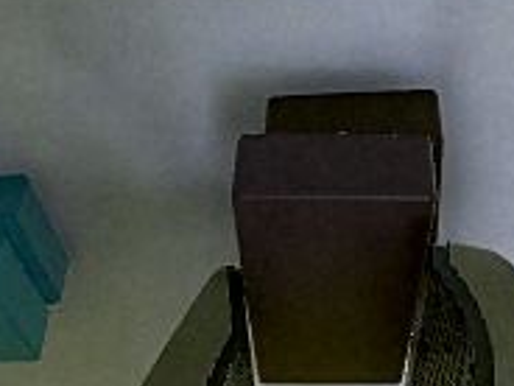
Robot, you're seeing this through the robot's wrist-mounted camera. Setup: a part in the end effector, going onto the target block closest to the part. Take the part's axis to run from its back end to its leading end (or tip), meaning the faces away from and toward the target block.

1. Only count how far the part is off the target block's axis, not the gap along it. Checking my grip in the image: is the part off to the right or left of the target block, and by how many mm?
Left, 5.1 mm
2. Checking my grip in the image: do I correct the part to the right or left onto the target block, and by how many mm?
Right, 5.1 mm
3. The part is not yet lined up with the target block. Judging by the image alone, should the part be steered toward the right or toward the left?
Toward the right
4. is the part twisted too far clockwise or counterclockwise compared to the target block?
clockwise
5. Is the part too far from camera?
No
